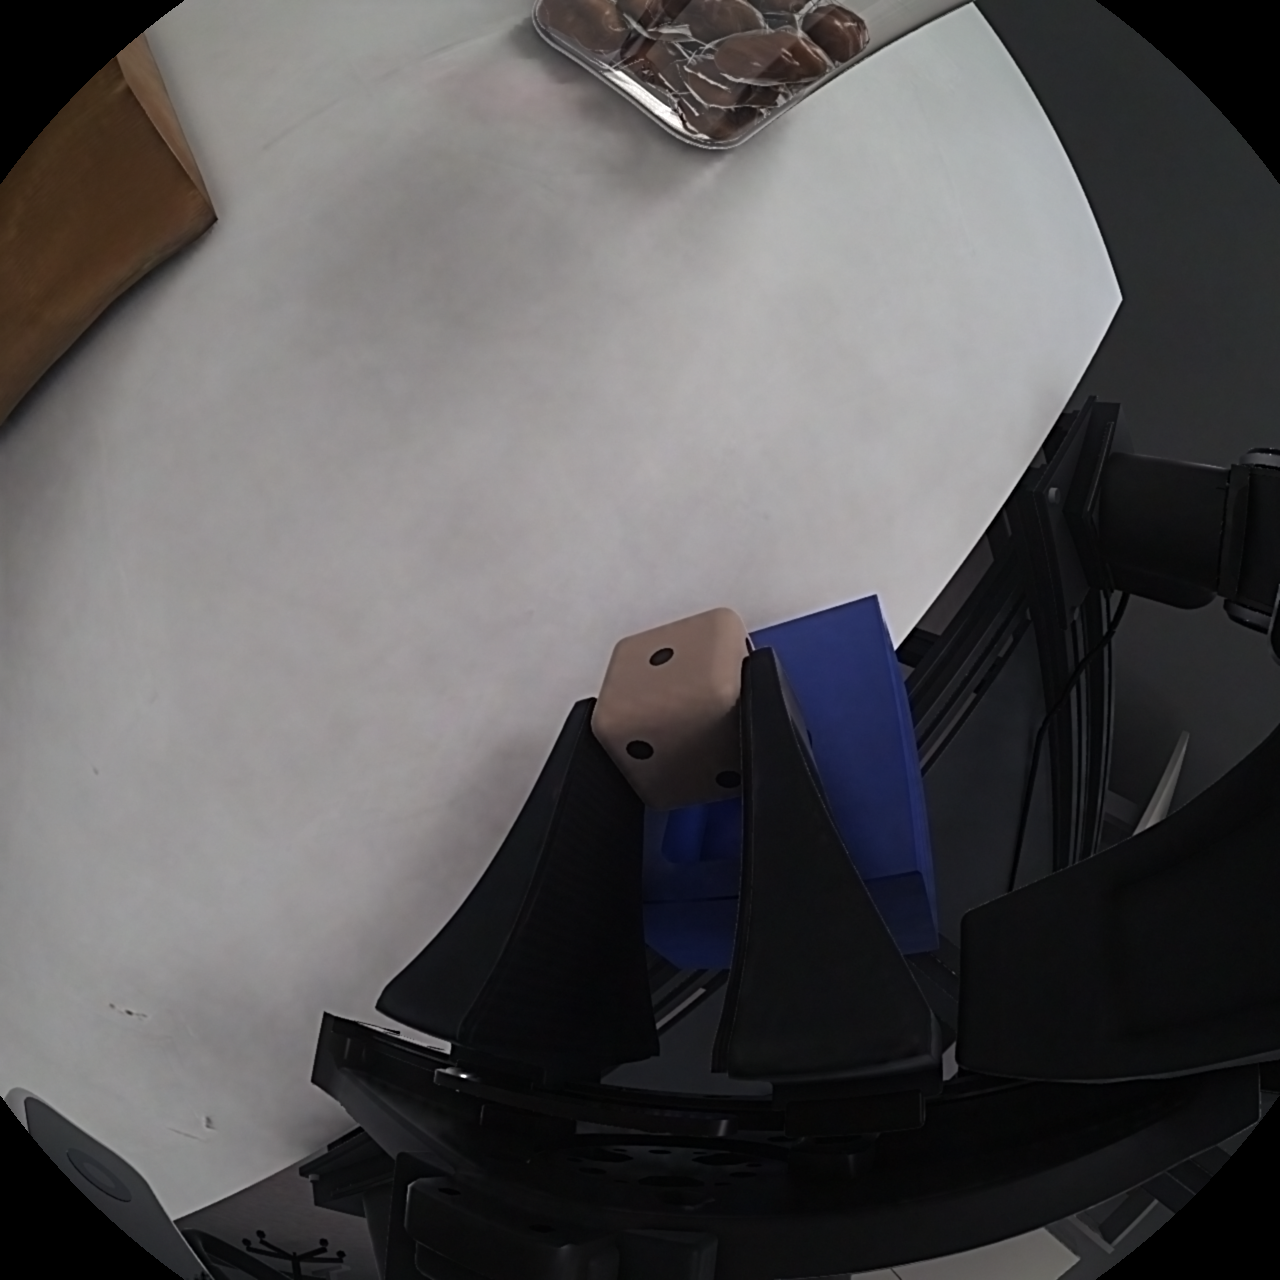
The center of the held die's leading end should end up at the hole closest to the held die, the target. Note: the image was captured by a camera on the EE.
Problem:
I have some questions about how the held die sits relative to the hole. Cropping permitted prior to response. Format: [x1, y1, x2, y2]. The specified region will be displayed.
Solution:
[530, 630, 900, 1000]
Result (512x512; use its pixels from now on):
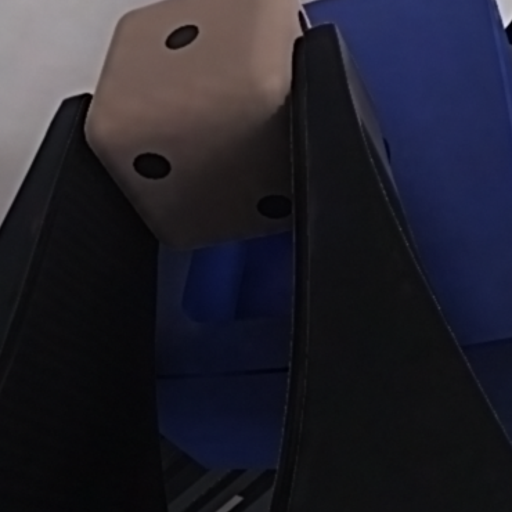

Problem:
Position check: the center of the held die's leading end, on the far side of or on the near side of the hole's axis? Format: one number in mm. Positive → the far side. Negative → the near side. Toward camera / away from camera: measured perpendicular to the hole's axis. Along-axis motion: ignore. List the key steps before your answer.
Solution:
Leading end at [259, 176], hole at [288, 225]
Gap along the axis ≈ 10.0 mm
Pushed straight in, it lands at [283, 213]
Its miss has a component of 12.9 px to the far side
Scale that way ≈ 4.15 px/mm
Offset = 12.9 / 4.15 = 3.1 mm
Answer: 3.1

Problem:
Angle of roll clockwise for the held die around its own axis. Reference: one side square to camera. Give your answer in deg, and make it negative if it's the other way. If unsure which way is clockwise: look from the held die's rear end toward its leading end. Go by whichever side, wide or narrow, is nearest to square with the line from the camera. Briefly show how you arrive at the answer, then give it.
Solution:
Across its leading end, its midline runs from [182, 193] to [340, 157]
Square to the camera, that would run from [184, 217] to [333, 135]
So it's rolled about 23° clockwise
Answer: 23

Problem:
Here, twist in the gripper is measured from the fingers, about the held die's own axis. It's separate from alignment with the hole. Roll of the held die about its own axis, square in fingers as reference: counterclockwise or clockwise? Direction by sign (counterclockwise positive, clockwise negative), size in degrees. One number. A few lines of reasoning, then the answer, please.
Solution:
Across its leading end, its midline runs from [182, 193] to [340, 157]
Square in the fingers, that would run from [182, 191] to [340, 159]
So it's rolled about 2° counterclockwise
Answer: 2

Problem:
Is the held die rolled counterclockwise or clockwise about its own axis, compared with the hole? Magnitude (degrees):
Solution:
counterclockwise, 5°

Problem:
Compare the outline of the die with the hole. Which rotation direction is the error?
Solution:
Counterclockwise

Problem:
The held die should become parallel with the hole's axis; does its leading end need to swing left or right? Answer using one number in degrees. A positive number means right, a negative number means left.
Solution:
3

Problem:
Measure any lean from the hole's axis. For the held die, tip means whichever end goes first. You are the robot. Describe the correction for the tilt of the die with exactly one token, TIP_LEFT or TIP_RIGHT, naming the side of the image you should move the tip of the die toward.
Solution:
TIP_RIGHT
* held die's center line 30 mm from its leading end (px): [182, 37]
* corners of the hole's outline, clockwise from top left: [213, 166], [390, 127], [386, 300], [174, 325]
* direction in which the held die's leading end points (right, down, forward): [0.44, 0.77, 0.47]
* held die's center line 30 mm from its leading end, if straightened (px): [171, 40]
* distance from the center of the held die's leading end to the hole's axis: 3.1 mm
